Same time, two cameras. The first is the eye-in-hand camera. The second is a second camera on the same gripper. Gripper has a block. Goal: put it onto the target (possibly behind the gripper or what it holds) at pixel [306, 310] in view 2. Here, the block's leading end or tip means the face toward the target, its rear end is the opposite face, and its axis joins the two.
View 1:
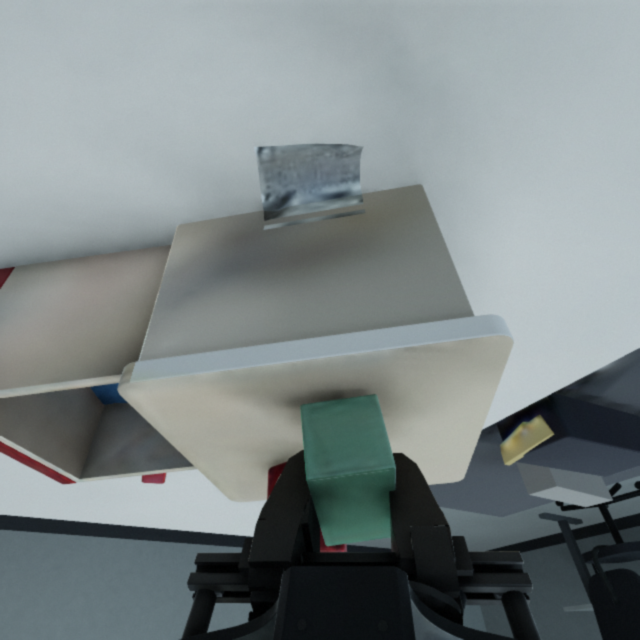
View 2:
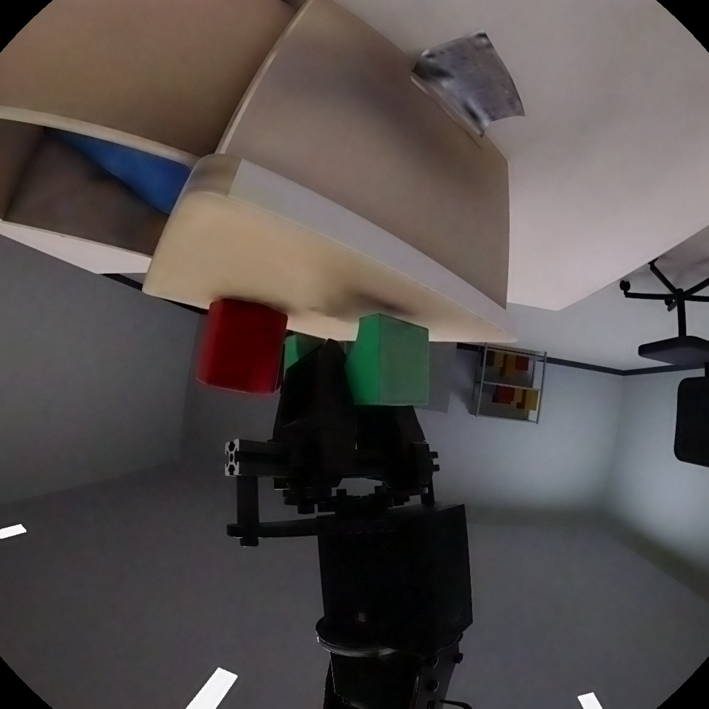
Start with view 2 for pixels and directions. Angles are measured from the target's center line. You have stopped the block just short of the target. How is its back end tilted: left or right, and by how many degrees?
Right, 7.5°

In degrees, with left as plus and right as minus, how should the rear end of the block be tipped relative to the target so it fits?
+7.5°

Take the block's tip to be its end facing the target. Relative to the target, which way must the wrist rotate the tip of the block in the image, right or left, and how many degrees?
Right, 7.5 degrees

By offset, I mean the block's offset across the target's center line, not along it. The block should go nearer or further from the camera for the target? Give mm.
Further, 18.2 mm.

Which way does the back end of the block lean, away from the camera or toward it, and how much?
Toward the camera, 4.9 degrees.

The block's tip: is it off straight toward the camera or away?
Away, by 4.9°.

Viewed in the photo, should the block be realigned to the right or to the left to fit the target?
Left

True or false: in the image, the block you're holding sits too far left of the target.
False

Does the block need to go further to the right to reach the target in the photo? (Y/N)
N
